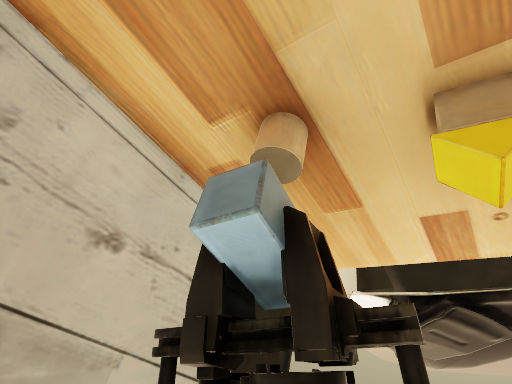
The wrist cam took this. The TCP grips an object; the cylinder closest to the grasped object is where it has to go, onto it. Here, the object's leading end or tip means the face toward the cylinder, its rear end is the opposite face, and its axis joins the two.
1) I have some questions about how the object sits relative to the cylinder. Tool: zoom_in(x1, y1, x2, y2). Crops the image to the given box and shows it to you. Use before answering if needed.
zoom_in(140, 90, 380, 330)
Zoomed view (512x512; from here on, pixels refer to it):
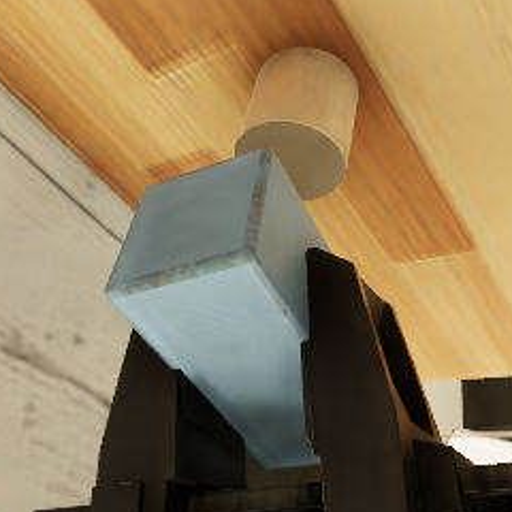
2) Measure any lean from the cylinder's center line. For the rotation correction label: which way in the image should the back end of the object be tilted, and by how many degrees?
Left, 3°
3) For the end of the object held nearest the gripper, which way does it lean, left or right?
right
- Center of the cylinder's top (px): (288,164)
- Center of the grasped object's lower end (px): (274,269)
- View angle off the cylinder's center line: 47 deg
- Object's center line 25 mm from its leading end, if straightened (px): (249,377)
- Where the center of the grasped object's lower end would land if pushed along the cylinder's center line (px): (299,159)
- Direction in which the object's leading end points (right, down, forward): [0.14, -0.66, 0.74]
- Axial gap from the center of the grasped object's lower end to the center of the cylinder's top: 33 mm
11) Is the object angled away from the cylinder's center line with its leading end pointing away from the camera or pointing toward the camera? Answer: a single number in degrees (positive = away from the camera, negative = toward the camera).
9
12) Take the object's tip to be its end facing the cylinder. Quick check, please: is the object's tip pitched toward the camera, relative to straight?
No
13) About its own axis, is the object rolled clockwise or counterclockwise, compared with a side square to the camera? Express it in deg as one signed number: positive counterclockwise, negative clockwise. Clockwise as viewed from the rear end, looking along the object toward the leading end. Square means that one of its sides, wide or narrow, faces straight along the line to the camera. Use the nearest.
32
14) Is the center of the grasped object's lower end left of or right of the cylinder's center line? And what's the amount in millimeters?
Right, 2 mm
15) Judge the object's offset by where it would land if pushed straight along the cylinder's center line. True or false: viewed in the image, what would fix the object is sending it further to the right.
False
